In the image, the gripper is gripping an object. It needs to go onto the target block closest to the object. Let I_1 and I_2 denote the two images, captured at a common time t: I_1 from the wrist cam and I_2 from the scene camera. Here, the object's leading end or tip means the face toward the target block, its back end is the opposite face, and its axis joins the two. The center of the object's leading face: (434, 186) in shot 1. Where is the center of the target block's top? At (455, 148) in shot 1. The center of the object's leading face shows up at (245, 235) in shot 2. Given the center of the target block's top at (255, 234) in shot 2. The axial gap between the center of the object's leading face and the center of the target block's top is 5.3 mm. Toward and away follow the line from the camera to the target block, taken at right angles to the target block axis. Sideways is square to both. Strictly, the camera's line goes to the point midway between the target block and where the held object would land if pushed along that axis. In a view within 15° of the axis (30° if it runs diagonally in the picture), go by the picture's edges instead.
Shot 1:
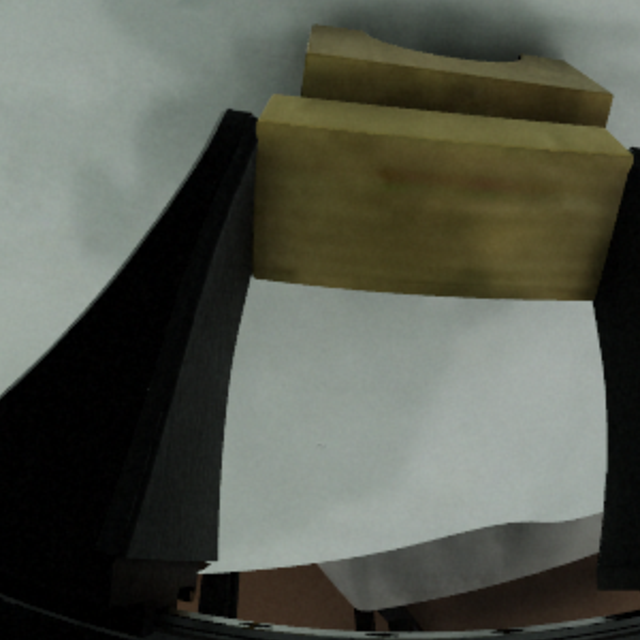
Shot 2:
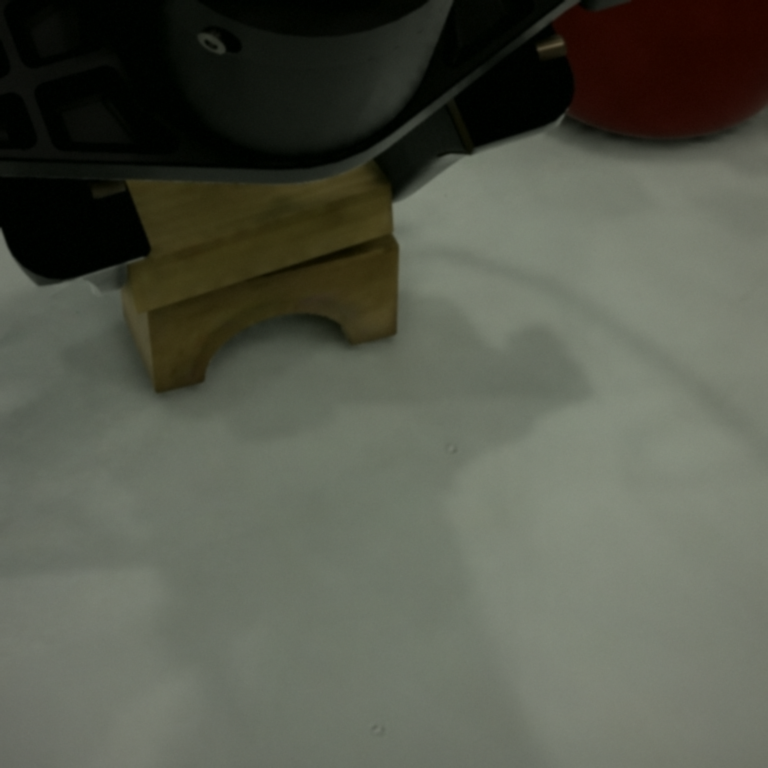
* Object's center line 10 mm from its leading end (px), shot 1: (439, 211)
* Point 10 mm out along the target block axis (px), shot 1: (466, 170)
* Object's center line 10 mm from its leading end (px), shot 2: (240, 200)
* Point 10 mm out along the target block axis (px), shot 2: (254, 200)
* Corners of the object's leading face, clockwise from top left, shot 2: (97, 237), (345, 160), (394, 233), (137, 316)
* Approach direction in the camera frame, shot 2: [-0.02, 0.72, 0.69]
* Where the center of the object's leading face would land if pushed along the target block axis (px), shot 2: (246, 253)
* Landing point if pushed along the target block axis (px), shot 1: (429, 174)
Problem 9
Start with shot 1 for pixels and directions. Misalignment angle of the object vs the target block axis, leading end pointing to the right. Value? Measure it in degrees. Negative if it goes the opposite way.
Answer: 3
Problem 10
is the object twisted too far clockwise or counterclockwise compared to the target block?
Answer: counterclockwise
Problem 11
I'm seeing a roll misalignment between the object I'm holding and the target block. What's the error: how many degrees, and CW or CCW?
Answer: 3° CCW
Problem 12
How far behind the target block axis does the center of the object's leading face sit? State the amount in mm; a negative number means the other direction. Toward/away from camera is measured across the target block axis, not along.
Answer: 2.7
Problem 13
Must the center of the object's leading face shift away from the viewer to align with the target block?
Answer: No
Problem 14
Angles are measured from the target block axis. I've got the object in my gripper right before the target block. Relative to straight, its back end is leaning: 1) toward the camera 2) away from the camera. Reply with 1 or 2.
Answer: 1
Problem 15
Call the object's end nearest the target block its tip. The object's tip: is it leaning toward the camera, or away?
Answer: away
